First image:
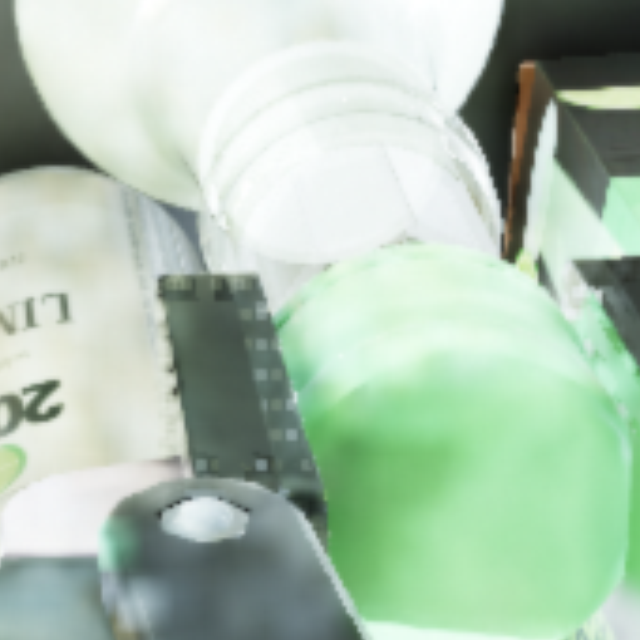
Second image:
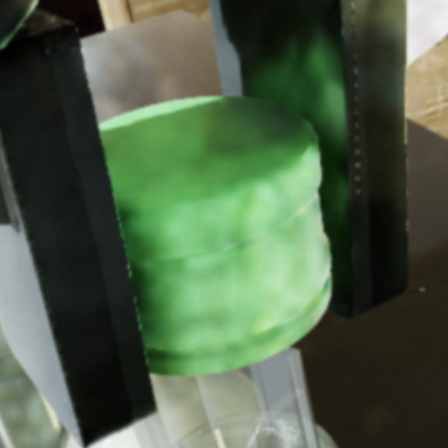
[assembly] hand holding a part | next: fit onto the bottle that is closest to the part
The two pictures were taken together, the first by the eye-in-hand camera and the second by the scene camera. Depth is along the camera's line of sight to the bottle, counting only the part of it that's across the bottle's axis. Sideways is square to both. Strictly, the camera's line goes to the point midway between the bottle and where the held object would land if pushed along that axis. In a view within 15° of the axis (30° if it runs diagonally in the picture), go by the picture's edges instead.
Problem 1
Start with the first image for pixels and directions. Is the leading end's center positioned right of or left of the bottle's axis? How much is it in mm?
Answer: 0.4 mm left
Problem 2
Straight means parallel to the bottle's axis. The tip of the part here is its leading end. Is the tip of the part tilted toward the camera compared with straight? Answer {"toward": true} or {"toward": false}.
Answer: {"toward": false}
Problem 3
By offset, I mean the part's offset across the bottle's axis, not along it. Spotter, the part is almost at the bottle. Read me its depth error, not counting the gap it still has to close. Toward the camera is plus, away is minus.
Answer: +1.8 mm
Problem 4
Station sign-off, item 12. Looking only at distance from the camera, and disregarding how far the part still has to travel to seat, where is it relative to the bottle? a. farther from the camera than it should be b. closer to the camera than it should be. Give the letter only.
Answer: b
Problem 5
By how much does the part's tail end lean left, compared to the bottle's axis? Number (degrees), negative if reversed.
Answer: 0
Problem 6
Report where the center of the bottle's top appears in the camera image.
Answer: [392, 336]
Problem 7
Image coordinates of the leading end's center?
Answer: [411, 398]
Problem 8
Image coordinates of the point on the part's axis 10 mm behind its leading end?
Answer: [437, 467]
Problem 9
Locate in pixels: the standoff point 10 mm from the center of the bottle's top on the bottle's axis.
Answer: [420, 407]
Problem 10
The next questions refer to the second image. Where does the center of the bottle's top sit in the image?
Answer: [217, 385]
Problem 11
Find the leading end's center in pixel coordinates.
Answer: [207, 300]
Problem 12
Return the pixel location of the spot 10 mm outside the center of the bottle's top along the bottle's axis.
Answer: [195, 308]
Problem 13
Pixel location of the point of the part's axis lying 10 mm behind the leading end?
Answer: [191, 213]
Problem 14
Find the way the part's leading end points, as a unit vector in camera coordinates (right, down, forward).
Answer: [0.13, 0.80, 0.58]
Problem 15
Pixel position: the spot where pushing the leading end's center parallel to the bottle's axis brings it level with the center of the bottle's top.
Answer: [231, 387]
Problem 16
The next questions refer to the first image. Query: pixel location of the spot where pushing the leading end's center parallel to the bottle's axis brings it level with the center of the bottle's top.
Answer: [380, 319]
